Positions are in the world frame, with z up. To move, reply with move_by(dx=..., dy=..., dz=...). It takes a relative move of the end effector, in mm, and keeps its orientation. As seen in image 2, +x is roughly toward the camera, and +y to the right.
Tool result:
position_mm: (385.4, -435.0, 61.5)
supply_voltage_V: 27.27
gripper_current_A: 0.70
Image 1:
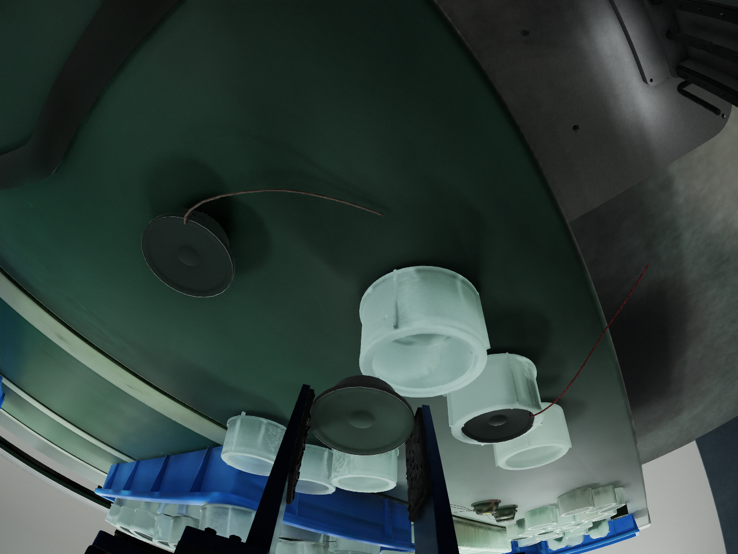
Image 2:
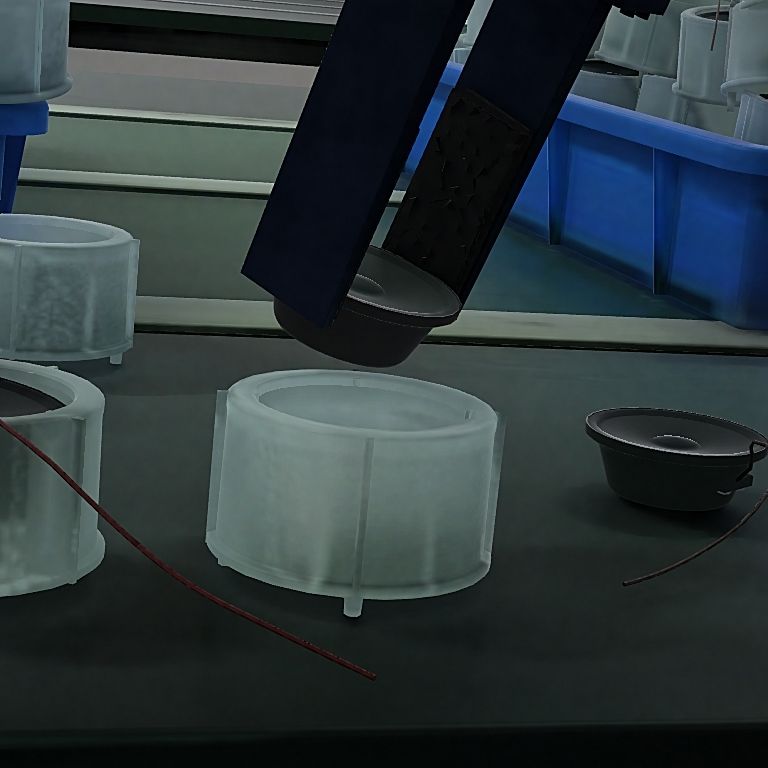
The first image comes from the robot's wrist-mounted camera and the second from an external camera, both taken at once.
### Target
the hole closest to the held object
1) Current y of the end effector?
-435.0 mm
